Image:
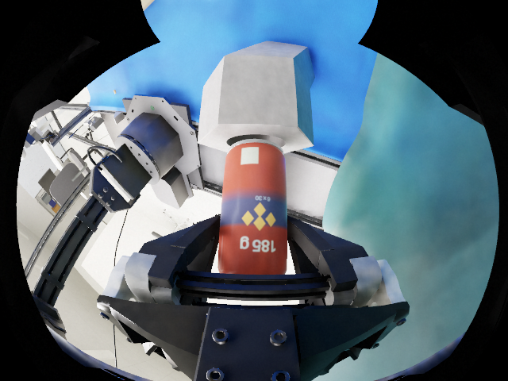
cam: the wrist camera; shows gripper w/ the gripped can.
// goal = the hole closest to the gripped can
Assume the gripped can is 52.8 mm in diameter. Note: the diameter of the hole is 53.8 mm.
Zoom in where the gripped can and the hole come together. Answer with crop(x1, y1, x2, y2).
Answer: crop(150, 70, 370, 290)
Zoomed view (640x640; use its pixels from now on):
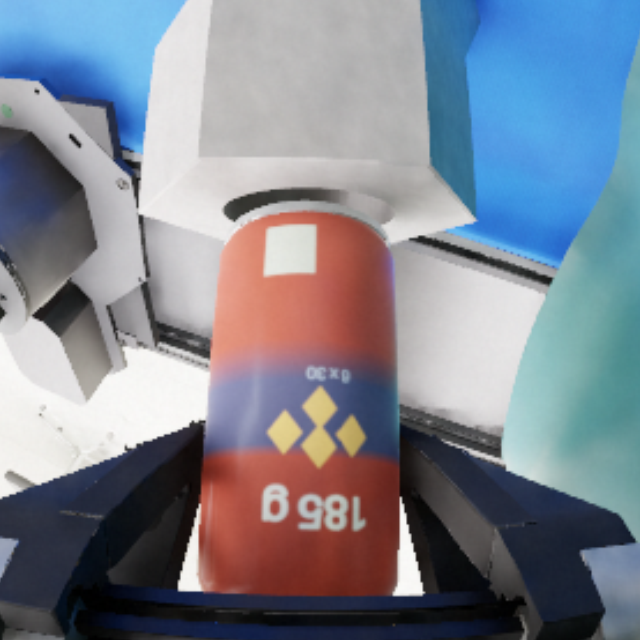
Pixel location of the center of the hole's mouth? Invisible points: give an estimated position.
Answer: [308, 214]
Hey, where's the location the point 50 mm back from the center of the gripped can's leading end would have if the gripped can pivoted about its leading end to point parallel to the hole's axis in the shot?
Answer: [304, 409]
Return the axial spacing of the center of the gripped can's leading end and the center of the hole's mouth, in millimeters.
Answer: 10.5 mm
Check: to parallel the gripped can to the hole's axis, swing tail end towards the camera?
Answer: No
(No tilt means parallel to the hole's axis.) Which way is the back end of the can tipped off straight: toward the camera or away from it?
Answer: The back end is tipped toward the camera.
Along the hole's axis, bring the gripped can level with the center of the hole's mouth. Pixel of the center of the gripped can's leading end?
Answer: [307, 214]
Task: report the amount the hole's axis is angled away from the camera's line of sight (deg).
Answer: 74.4°
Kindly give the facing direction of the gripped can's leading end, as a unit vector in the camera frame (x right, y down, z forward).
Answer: [0.03, -0.94, 0.33]
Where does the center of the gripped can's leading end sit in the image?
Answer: [307, 247]
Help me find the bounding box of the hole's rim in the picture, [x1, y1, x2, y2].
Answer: [222, 187, 395, 234]
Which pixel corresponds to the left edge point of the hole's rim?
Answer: [223, 213]
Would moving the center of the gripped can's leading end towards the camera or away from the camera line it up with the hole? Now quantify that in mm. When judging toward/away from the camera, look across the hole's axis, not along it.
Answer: Unclear from this view: probably between 4.0 mm towards and 8.0 mm away. I'd look again from closer, or from another side.
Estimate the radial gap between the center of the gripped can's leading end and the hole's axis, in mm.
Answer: 0.4 mm
